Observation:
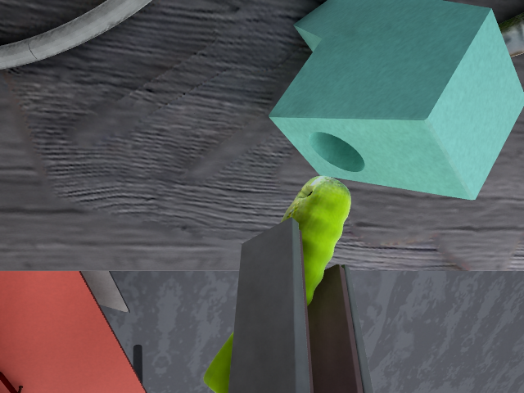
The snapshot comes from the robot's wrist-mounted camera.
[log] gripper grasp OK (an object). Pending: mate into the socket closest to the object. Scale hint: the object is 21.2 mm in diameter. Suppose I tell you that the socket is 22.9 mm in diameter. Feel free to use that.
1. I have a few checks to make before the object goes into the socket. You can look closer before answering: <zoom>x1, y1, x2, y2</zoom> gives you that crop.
<zoom>270, 120, 440, 290</zoom>
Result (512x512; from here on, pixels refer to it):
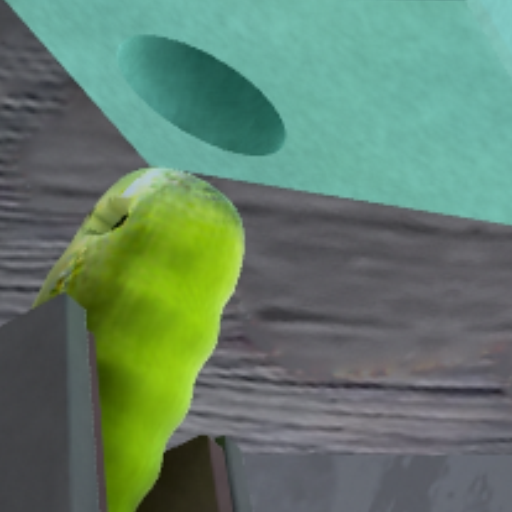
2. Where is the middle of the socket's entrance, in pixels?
[199, 97]
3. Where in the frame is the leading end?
[192, 188]
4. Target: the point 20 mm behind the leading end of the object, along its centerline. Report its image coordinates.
[117, 339]
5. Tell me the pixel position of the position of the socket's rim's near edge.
[220, 60]
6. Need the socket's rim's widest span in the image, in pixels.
191 px
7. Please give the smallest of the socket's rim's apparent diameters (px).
79 px
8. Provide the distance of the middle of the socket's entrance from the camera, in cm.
16.6 cm
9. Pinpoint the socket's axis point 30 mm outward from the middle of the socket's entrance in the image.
[69, 301]
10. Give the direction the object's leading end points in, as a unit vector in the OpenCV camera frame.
[0.46, -0.85, 0.25]
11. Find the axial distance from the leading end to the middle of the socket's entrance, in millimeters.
11.6 mm
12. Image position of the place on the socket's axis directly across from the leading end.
[150, 174]
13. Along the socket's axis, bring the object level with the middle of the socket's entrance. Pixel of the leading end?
[242, 109]
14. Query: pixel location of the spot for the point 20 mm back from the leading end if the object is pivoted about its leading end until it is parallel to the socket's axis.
[103, 330]
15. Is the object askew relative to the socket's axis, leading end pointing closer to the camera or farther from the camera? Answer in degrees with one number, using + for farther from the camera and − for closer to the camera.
-1
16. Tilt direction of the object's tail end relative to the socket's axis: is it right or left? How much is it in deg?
right, 5°
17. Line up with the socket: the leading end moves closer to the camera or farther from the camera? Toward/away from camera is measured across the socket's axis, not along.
farther
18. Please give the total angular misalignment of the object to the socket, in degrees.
5°
